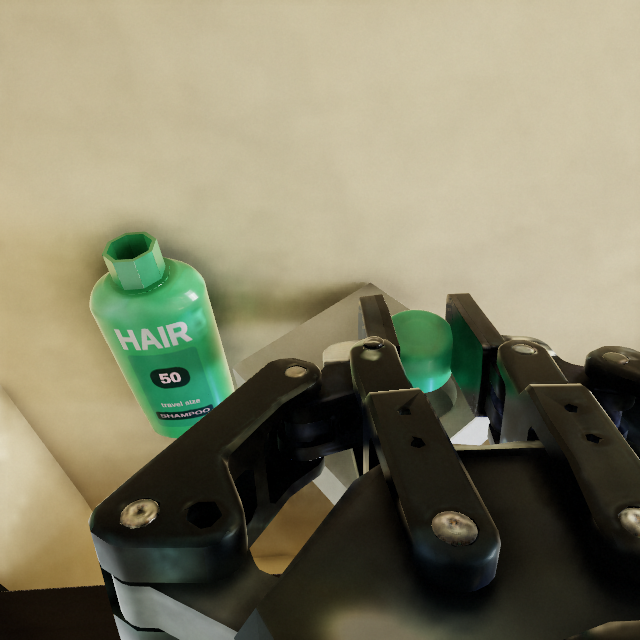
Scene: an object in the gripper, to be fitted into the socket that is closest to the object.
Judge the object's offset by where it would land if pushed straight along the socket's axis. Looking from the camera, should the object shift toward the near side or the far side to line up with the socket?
Near side

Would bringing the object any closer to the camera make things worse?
No

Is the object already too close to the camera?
No

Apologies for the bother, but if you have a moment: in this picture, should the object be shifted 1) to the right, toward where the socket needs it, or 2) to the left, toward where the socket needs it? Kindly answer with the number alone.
1

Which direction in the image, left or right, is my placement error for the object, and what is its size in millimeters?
Left, 1.9 mm

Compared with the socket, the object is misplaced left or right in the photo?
Left
